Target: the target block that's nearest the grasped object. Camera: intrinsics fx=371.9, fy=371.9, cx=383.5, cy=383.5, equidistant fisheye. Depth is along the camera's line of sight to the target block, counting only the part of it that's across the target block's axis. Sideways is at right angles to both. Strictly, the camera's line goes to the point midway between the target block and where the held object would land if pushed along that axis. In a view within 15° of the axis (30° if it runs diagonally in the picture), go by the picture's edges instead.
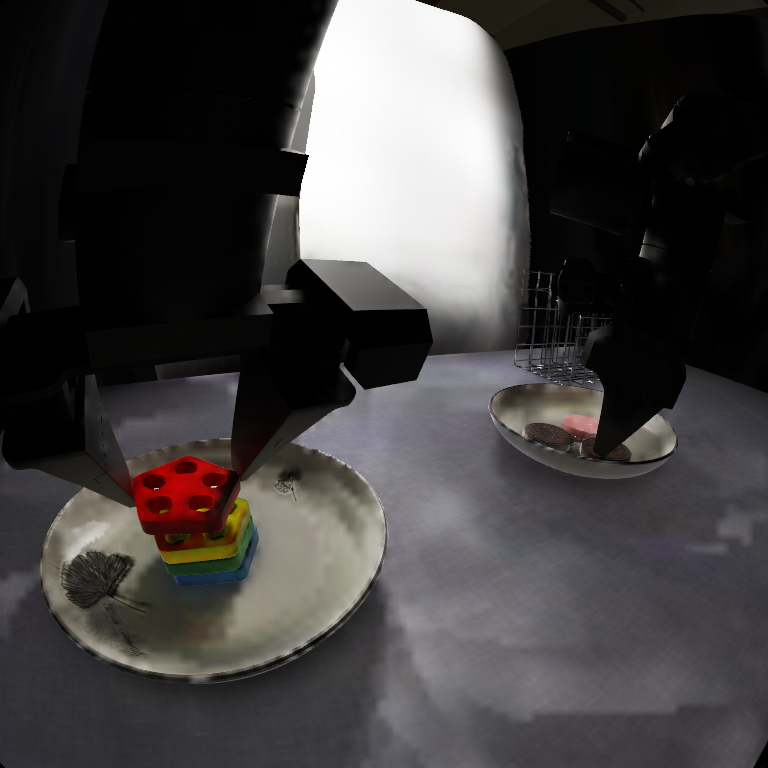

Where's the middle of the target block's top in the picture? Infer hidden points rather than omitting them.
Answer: (196, 516)

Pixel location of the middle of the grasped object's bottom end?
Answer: (185, 500)

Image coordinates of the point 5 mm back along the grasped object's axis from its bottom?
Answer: (184, 492)

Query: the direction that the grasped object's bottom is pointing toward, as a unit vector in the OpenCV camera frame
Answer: [-0.09, 0.94, 0.34]

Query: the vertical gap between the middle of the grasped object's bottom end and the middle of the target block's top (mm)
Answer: 12 mm

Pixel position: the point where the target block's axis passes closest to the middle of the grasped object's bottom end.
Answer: (191, 496)

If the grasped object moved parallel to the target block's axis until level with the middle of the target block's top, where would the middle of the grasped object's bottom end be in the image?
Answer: (191, 520)

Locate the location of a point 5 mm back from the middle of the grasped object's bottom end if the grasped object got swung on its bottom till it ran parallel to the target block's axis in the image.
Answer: (183, 492)

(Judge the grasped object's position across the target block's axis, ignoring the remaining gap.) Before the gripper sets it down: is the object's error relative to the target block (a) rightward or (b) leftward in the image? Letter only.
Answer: b

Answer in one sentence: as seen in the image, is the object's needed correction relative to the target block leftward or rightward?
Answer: Its needed correction is rightward.

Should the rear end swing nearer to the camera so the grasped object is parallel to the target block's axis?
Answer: no

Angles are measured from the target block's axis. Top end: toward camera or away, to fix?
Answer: away

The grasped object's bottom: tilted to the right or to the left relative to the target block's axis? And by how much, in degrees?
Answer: left, 2.2°

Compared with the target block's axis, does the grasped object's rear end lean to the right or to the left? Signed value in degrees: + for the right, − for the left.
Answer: 2.2

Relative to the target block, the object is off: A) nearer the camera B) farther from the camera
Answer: A

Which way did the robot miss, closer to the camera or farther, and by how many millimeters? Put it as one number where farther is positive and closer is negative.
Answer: -2 mm

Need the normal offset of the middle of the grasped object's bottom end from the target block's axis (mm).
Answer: 4 mm
